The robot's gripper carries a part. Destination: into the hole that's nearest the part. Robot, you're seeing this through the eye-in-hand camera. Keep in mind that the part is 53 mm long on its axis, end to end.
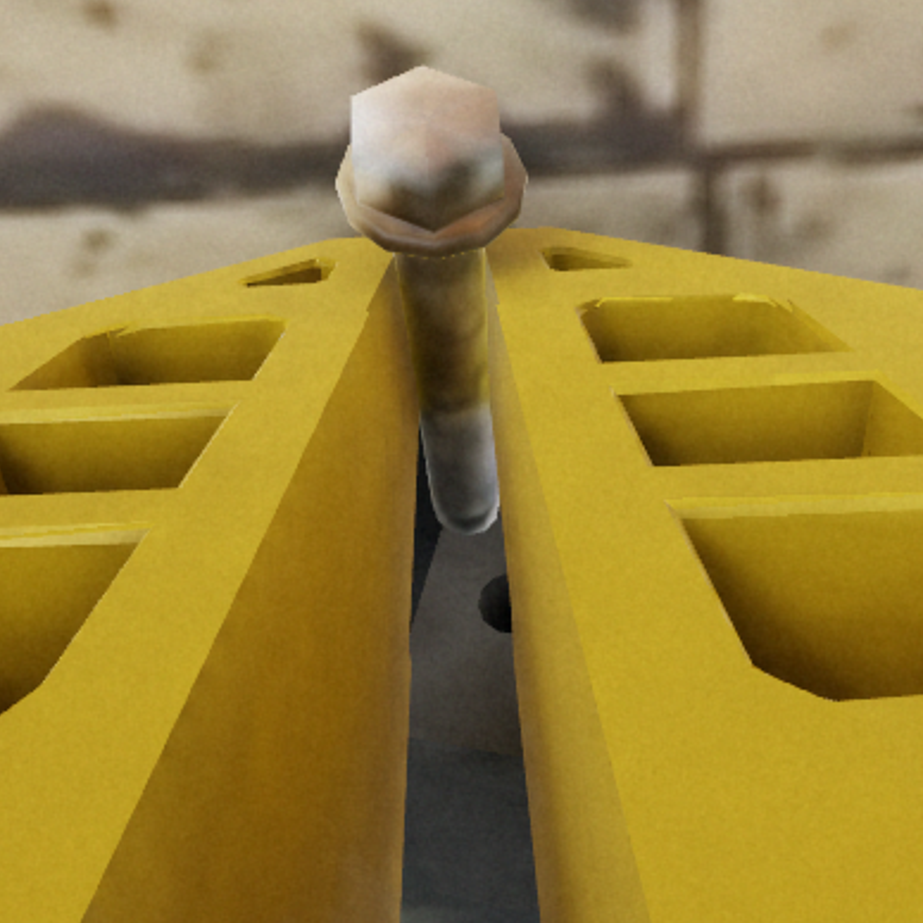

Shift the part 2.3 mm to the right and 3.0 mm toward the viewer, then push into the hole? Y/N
No. Swing the part's rear end 3° to the left and 16° away from the viewer, pivoting on its leading end. Then make that move, and slide it straight in.
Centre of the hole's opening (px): (513, 602)
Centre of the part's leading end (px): (465, 504)
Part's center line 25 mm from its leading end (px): (451, 367)
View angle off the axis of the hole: 35°
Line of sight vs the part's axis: 23°

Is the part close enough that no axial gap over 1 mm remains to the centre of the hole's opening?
No
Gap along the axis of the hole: 11.7 mm
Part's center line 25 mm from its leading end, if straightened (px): (418, 302)
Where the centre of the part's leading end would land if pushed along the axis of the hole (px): (484, 581)
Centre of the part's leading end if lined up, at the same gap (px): (495, 524)
